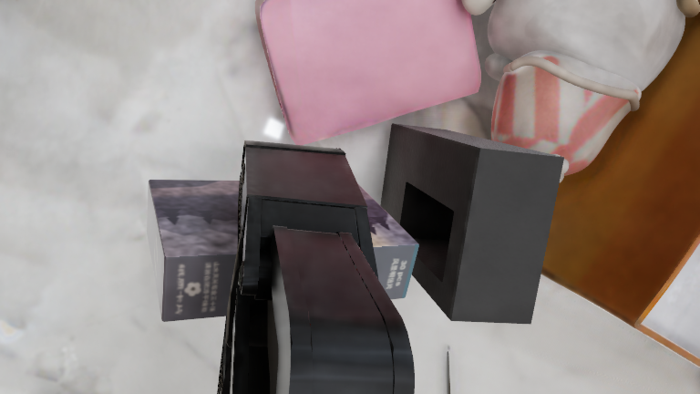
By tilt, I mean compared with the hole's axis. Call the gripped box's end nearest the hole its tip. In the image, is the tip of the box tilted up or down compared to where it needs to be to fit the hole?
up
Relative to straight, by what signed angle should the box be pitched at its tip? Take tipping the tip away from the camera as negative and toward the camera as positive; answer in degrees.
+14°
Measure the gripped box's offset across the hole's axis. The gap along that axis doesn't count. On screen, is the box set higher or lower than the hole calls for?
lower
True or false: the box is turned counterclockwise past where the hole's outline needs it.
False
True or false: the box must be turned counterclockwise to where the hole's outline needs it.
True
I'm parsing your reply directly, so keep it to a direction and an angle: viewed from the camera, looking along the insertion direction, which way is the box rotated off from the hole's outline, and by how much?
clockwise 13°
